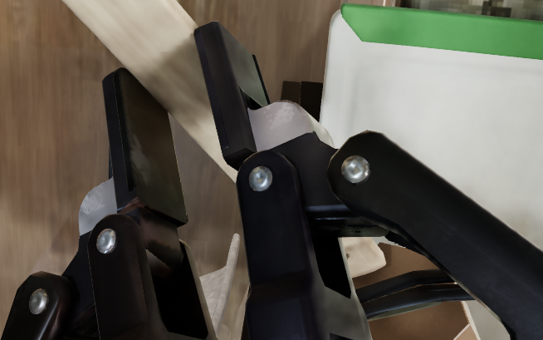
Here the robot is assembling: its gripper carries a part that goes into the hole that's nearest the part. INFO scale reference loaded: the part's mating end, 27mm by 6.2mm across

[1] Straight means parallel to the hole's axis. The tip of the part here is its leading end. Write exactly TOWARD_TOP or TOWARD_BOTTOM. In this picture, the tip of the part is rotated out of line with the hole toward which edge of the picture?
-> TOWARD_TOP
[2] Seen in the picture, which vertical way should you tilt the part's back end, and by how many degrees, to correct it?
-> Up, 2°
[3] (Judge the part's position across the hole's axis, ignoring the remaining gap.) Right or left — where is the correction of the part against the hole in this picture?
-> Right
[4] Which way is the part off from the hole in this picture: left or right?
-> left
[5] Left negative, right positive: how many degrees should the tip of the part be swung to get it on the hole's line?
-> -3°
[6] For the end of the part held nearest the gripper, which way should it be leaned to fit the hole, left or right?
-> right
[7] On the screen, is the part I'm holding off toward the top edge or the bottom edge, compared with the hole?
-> top
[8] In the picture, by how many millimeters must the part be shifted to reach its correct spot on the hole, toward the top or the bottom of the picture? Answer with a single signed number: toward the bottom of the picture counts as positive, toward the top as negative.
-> +14.8 mm
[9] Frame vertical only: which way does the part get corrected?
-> Toward the bottom
